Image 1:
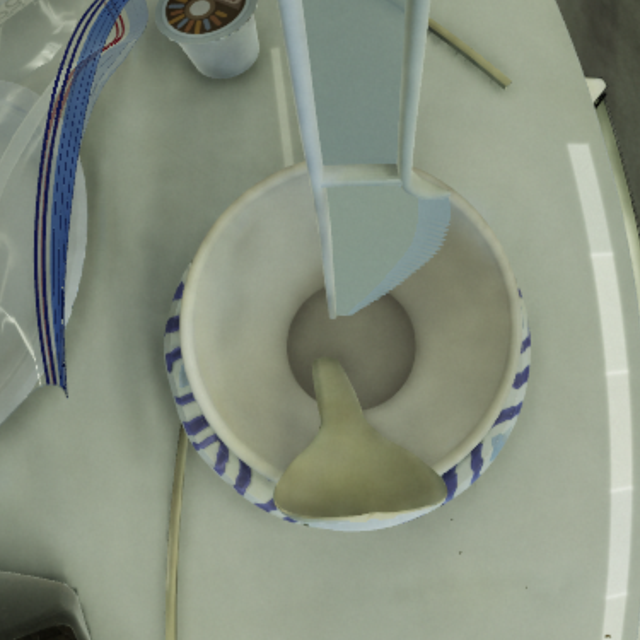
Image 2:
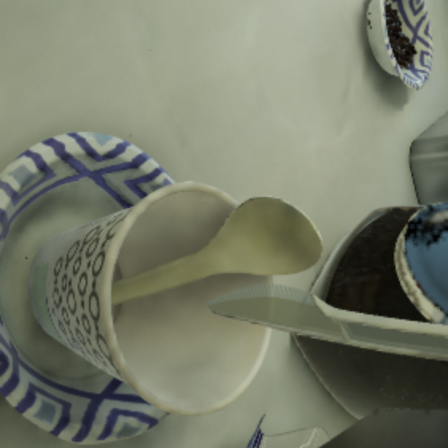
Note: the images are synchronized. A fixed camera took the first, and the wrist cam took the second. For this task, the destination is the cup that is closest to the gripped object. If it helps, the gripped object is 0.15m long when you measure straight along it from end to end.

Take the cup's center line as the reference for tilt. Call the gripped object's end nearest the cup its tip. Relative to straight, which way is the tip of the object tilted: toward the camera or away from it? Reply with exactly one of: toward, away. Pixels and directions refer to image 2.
away
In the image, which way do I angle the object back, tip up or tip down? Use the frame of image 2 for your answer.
Tip down
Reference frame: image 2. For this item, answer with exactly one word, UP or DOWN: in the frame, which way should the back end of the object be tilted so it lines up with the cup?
UP
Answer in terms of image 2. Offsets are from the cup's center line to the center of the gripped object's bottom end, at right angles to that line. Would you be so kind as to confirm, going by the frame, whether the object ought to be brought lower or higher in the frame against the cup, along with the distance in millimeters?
Higher, 1.9 mm
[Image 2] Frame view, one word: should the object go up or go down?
up
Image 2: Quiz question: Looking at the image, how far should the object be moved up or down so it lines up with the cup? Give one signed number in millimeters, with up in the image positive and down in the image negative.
+1.9 mm
